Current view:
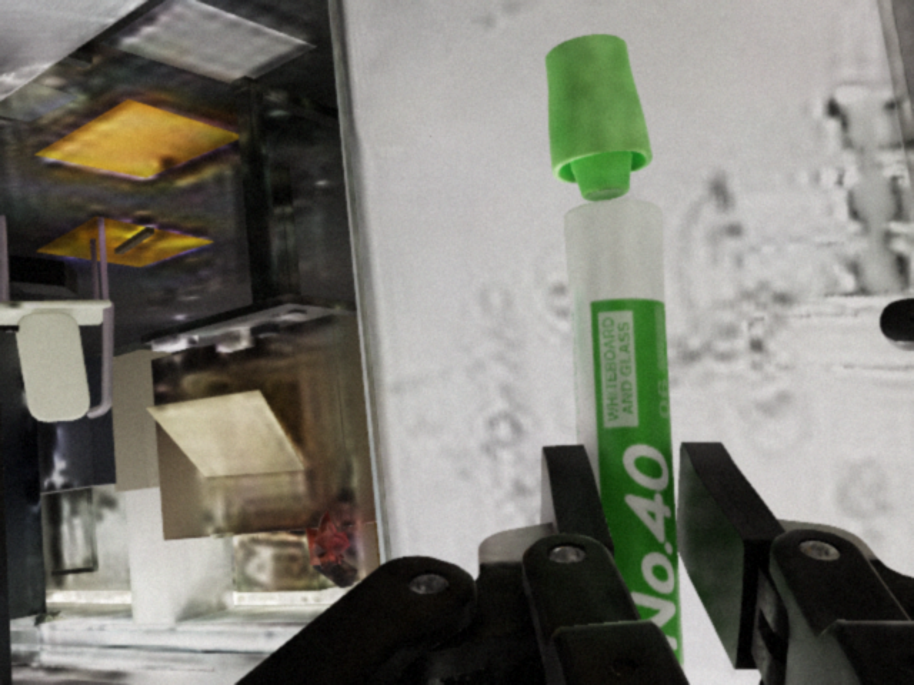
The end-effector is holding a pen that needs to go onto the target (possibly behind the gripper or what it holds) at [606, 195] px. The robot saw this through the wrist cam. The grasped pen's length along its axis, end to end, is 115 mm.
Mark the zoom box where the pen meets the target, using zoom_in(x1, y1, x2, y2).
zoom_in(460, 170, 720, 430)
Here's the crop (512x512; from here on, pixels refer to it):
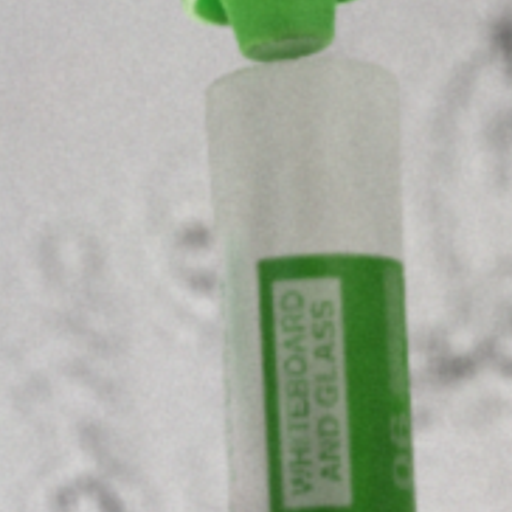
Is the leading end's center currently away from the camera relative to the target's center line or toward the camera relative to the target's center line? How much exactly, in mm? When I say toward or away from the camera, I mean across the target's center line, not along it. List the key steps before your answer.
Leading end at (300, 84), target at (287, 49)
Gap along the axis ≈ 2.8 mm
Pushed straight on, it lands at (296, 56)
Its miss has a component of 7.6 px away from the camera
Scale that way ≈ 2.81 px/mm
Offset = 7.6 / 2.81 = 2.7 mm
Answer: Away, 2.7 mm
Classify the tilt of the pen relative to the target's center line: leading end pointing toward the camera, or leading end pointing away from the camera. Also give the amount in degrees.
Away, 2 degrees
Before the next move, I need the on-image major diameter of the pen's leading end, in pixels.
195 px
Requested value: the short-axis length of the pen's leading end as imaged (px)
54 px
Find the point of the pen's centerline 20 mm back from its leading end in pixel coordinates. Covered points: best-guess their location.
(310, 289)
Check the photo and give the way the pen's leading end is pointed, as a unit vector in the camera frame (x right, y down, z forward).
[-0.02, -0.99, 0.15]
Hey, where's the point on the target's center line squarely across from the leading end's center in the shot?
(291, 78)
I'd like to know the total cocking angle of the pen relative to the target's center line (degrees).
5 degrees
